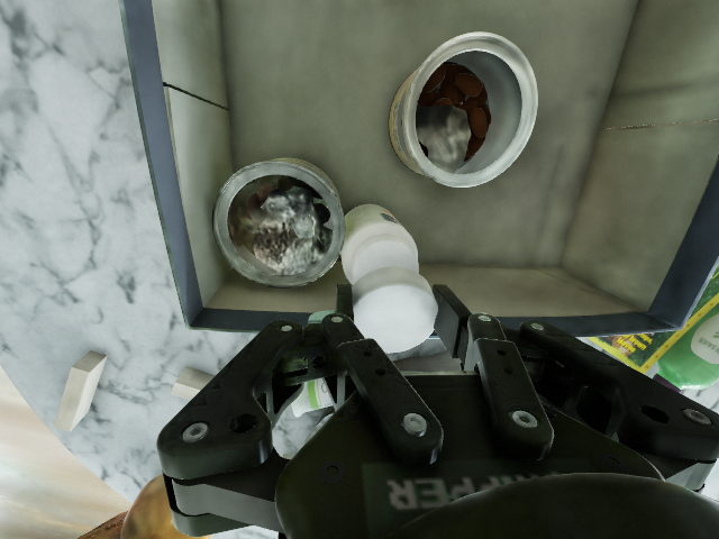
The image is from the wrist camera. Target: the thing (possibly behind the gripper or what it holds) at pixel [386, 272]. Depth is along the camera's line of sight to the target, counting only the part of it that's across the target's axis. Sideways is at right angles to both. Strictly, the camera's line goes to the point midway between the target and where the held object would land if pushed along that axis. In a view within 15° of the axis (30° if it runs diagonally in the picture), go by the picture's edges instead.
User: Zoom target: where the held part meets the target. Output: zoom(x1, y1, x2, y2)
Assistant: zoom(310, 230, 460, 380)
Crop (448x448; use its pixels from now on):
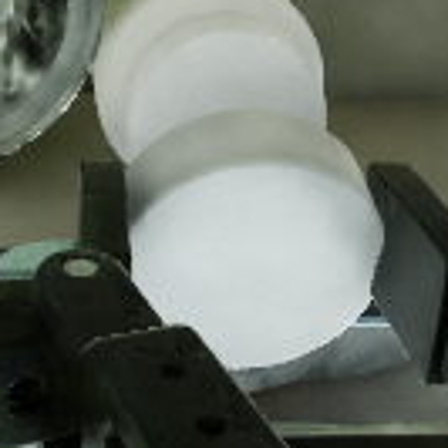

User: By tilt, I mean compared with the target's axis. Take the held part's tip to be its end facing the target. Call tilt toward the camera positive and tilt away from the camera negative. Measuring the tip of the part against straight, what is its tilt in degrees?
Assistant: +10°

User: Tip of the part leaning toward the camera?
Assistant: Yes

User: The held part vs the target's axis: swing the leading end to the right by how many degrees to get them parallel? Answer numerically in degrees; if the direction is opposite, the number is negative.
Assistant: -6

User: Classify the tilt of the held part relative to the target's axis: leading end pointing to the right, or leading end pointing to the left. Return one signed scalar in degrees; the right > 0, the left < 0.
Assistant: 6

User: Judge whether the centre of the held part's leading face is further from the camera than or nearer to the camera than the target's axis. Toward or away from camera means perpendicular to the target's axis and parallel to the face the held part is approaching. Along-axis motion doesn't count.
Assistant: Further
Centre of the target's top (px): (228, 126)
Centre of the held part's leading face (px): (237, 216)
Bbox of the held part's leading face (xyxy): [108, 107, 364, 310]
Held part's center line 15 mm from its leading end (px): (249, 272)
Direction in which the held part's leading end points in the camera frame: [-0.06, -0.54, 0.84]
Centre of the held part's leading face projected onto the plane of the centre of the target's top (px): (215, 161)
